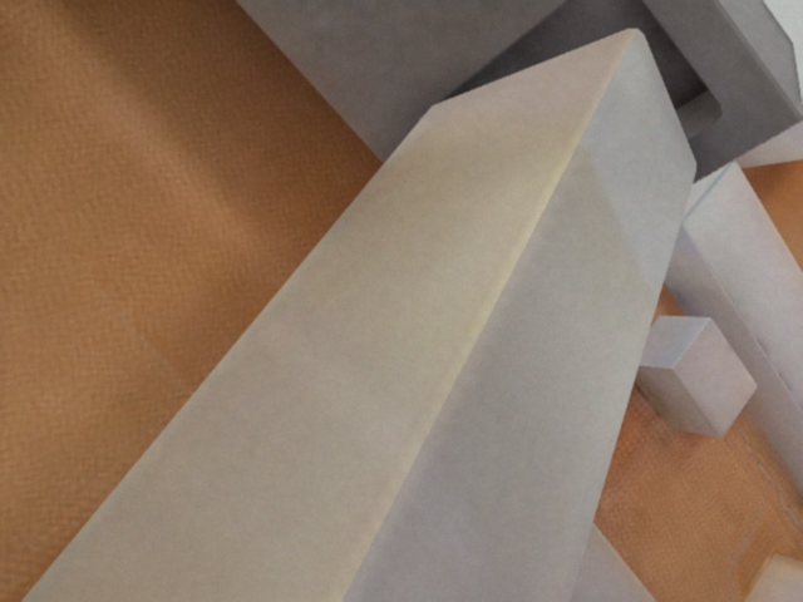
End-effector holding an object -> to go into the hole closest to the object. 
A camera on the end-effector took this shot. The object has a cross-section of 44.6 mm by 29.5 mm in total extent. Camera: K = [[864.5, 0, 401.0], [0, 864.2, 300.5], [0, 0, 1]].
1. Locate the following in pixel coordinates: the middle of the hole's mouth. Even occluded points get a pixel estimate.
[561, 119]

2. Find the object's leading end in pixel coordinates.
[559, 134]

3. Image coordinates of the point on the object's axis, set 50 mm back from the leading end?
[473, 288]

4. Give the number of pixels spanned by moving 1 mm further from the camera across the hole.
4.8

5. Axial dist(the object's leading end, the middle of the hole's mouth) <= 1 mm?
No

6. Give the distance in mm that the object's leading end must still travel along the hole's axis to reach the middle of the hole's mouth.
6 mm

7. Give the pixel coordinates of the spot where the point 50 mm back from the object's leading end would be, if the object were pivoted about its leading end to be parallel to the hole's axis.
[505, 278]

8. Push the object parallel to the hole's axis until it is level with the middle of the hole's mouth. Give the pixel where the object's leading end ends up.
[563, 122]

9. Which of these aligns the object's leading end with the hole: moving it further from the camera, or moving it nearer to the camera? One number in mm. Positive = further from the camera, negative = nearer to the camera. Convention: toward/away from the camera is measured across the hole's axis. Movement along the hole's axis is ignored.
0

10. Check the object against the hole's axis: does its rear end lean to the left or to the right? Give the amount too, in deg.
Left, 4.5 degrees

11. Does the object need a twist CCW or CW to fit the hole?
It needs a 14.0° twist CCW.

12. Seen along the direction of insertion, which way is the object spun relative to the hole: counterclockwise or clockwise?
It's spun clockwise.

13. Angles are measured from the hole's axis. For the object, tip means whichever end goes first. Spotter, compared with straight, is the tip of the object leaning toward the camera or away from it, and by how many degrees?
Toward the camera, 4.5°

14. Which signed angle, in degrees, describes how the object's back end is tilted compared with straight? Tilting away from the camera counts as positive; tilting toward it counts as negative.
+4.5°
